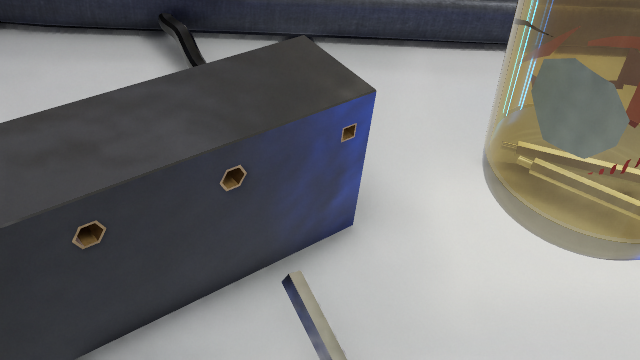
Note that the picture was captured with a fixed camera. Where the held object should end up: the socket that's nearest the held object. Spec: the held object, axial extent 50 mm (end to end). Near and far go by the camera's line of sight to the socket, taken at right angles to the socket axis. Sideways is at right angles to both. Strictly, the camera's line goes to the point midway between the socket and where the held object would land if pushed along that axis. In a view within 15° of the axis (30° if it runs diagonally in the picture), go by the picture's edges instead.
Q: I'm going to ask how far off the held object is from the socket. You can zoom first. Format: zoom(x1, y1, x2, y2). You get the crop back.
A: zoom(130, 40, 450, 360)
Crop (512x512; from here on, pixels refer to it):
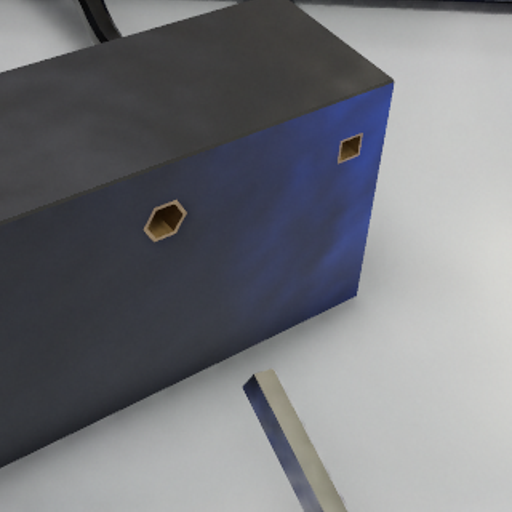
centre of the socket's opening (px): (165,221)
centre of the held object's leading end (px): (260,380)
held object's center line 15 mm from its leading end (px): (309,476)
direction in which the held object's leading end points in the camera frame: [-0.43, -0.72, 0.55]
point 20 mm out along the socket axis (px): (242,302)
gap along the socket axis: 31 mm
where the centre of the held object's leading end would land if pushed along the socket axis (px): (140,247)
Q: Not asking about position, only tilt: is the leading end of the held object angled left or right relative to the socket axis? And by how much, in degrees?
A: right, 13 degrees
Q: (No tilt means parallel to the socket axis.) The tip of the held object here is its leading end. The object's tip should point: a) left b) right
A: a
